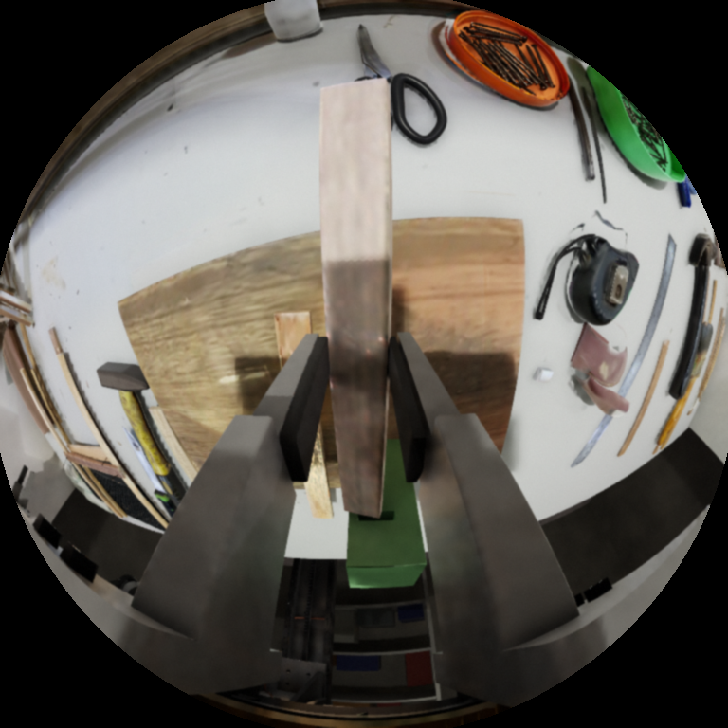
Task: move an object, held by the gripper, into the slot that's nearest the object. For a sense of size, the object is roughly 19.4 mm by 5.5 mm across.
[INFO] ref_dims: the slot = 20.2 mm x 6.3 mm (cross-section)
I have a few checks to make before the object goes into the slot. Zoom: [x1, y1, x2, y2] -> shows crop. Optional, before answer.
[290, 410, 430, 550]
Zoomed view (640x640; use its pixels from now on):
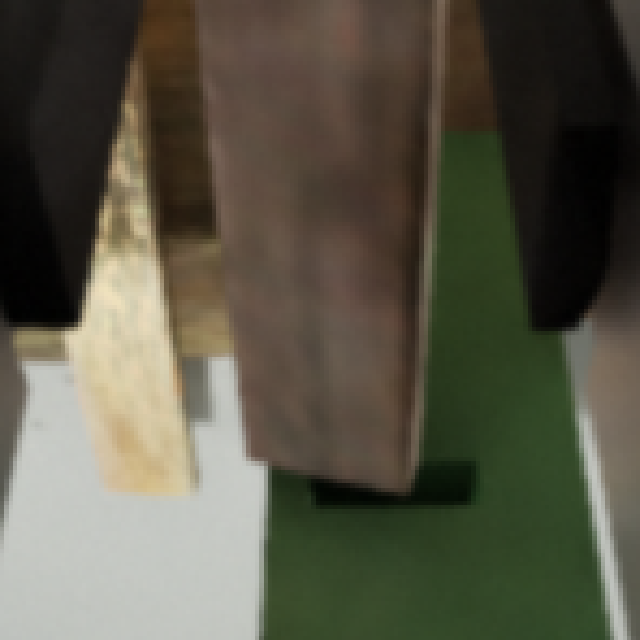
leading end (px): (332, 461)
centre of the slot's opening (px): (395, 484)
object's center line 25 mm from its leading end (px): (328, 337)
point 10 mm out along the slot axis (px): (398, 441)
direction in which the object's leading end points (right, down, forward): [0.01, 0.90, 0.45]
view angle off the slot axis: 30°
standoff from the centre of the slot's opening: 4.2 mm
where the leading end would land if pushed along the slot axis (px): (332, 478)
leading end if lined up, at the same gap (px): (396, 467)
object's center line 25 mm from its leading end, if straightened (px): (331, 336)
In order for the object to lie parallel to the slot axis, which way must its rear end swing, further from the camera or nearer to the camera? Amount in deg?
1° further
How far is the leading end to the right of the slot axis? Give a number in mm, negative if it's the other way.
-7.4
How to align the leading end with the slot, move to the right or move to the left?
right
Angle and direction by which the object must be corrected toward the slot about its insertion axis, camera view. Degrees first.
15° counterclockwise
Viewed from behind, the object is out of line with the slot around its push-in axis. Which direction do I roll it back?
Counterclockwise
